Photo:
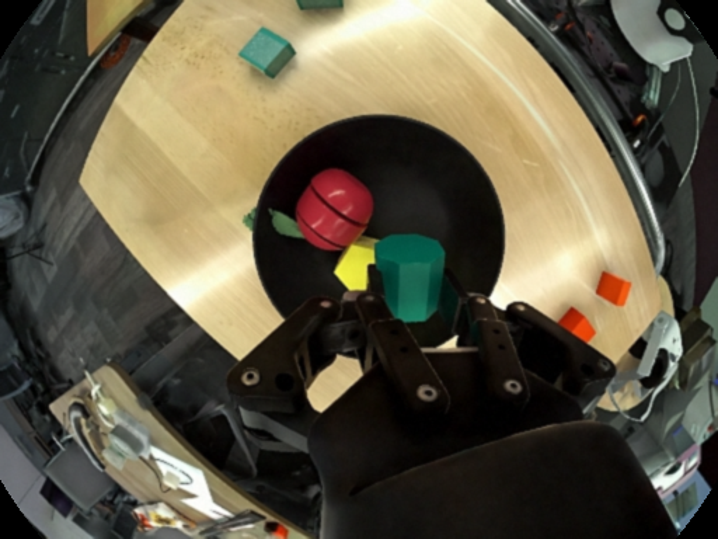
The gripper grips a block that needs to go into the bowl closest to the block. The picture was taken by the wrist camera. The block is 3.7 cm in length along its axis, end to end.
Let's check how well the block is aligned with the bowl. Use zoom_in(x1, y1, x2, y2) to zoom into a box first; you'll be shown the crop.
zoom_in(210, 40, 640, 470)
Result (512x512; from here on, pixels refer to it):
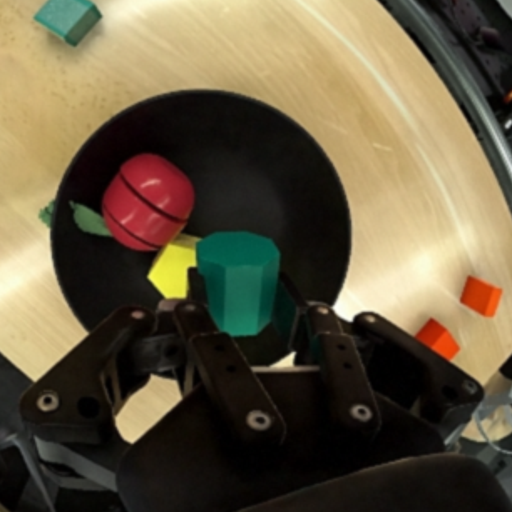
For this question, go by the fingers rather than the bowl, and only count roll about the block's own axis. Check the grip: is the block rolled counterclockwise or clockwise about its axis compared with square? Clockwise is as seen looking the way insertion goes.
counterclockwise
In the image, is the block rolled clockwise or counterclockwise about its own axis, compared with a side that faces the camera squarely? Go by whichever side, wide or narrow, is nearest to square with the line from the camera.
clockwise
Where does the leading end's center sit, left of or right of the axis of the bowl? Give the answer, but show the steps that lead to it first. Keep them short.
Leading end at [230, 263], bowl at [202, 249]
Gap along the axis ≈ 5.3 mm
Pushed straight in, it lands at [229, 261]
Its miss has a component of 23.8 px right
Scale that way ≈ 1.86 px/mm
Offset = 23.8 / 1.86 = 12.8 mm
Final answer: right
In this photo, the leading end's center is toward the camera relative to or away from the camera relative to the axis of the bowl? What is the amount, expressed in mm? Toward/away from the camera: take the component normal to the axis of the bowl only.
away, 9.3 mm
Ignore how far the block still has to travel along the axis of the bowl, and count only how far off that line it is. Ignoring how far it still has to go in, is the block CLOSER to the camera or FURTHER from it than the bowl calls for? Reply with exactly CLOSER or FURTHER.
FURTHER
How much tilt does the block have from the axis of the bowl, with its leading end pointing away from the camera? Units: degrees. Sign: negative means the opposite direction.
-12
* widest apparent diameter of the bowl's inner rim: 291 px
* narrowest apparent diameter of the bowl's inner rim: 281 px
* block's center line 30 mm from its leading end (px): [239, 295]
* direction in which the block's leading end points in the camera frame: [-0.01, -0.49, 0.87]
